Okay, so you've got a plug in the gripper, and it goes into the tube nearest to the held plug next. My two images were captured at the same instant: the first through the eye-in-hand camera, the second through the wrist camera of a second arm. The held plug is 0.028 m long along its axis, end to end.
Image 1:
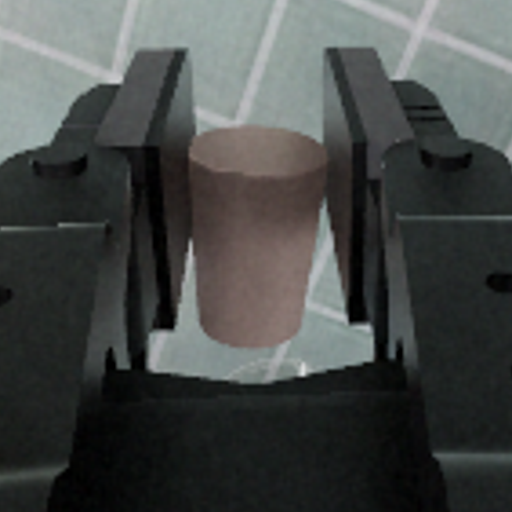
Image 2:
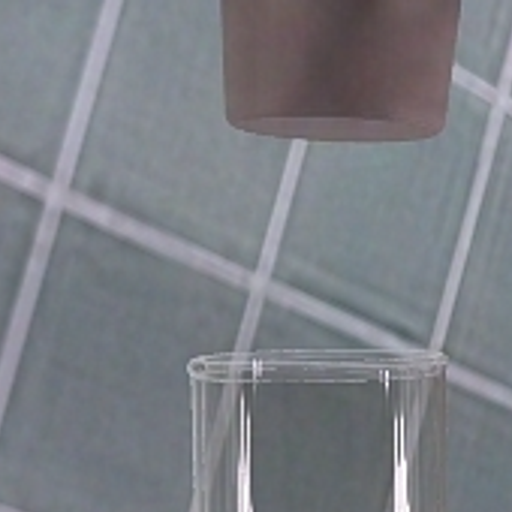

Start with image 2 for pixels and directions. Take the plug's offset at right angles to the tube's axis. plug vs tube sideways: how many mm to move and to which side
1 mm, left

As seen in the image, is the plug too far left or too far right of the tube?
Too far right

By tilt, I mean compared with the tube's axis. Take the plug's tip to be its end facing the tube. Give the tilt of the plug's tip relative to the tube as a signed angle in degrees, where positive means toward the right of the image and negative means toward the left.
-4°

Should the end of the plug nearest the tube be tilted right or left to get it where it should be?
right

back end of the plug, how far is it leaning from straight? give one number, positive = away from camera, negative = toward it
+3°

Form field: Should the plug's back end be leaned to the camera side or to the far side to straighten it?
The back end should be leaned 3° to the camera side.

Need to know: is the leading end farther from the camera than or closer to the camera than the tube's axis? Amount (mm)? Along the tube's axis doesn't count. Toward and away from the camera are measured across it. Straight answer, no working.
Closer, 6 mm

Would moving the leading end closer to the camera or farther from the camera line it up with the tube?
Farther
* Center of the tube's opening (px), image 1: (278, 390)
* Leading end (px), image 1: (250, 322)
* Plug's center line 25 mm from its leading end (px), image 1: (256, 165)
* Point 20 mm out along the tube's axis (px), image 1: (274, 281)
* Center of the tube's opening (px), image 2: (317, 357)
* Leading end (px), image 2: (334, 130)
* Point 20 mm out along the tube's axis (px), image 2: (312, 82)
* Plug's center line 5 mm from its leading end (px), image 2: (337, 58)
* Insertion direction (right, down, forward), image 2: [0.02, 0.99, 0.15]
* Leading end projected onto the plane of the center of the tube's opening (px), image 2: (338, 361)
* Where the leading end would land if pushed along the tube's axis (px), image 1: (255, 410)
